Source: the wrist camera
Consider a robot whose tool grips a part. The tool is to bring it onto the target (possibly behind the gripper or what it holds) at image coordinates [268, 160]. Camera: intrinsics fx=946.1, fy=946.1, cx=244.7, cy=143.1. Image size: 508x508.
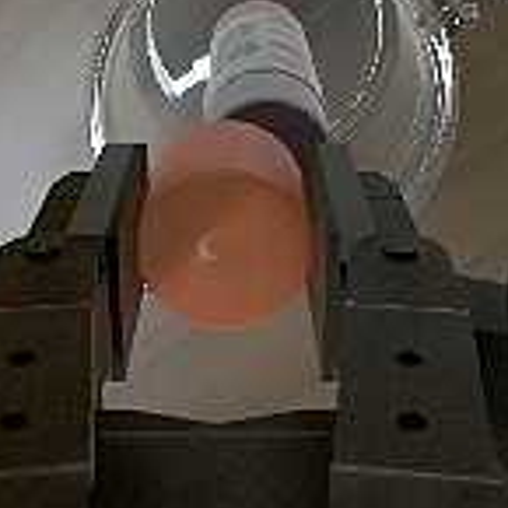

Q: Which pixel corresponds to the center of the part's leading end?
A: x=226, y=194
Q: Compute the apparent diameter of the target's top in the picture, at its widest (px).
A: 134 px
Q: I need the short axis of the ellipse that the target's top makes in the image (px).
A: 125 px
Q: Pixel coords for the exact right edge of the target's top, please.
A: x=335, y=158
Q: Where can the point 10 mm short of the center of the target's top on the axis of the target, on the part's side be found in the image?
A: x=270, y=179
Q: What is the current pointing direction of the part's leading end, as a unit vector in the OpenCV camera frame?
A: [-0.01, -0.32, 0.95]
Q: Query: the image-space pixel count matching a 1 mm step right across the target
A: 5.3
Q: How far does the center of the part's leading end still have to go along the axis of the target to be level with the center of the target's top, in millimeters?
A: 11.6 mm
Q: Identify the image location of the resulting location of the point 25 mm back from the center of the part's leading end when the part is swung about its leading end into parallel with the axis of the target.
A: x=224, y=255
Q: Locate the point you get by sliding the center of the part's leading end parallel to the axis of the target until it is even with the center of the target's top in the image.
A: x=227, y=171
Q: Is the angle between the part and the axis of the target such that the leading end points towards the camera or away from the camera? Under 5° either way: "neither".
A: neither
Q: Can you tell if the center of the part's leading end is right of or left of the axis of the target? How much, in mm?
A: Left, 7.8 mm
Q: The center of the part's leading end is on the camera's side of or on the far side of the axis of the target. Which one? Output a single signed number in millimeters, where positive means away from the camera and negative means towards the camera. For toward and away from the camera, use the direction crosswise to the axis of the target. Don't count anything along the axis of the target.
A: +1.8
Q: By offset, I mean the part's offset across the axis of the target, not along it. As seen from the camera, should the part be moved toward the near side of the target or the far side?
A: near
